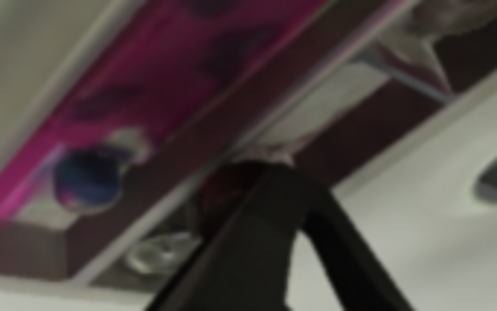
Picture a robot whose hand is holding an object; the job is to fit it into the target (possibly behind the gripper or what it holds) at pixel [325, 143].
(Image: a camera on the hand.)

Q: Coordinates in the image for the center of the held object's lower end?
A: [244, 195]
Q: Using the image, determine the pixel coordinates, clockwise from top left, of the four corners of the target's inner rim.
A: [206, 182], [354, 56], [448, 104], [304, 208]
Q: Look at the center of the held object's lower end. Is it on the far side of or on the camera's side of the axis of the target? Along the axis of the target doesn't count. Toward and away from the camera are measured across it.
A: Far side
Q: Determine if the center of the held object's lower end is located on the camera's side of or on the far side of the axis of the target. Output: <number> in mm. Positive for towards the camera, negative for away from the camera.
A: -6
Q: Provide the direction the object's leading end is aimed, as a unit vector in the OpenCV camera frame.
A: [-0.21, -0.66, 0.72]
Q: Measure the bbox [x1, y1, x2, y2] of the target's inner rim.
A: [206, 56, 448, 208]
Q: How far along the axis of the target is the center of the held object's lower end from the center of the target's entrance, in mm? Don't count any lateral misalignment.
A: 4 mm
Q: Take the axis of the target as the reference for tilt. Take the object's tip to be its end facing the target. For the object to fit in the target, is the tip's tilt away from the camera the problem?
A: Yes
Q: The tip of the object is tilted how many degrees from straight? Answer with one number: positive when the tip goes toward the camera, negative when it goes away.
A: -12°
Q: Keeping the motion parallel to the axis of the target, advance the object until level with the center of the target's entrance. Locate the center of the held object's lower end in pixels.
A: [241, 179]
